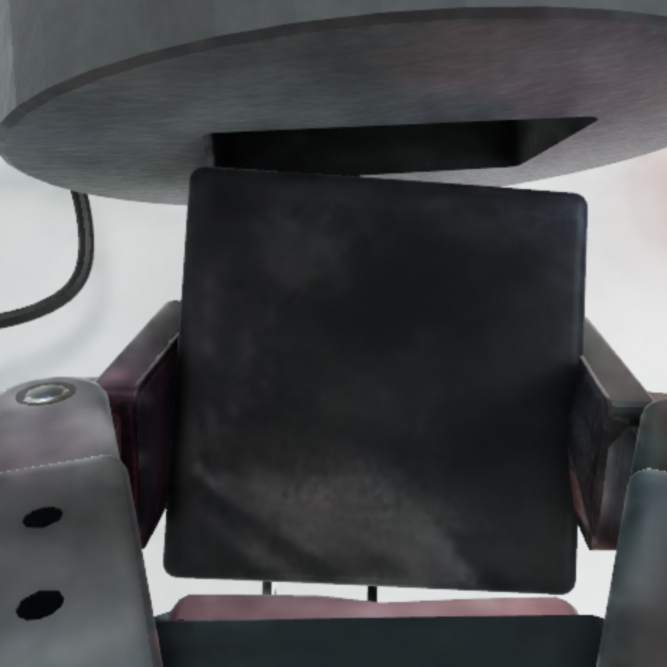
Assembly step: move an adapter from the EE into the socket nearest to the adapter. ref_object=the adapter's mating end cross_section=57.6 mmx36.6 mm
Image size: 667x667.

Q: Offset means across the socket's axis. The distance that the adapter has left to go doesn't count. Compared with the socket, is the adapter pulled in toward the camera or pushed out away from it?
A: Pulled in
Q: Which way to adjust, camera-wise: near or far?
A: Far.
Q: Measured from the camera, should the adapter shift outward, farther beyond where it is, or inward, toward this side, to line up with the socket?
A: Outward
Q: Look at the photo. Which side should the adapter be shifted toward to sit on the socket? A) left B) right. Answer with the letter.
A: B
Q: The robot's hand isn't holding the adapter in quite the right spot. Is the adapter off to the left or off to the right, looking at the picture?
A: It's off to the left.
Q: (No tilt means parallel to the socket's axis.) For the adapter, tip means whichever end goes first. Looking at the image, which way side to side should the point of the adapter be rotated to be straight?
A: Left
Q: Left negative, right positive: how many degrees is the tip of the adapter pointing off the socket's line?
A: 9°
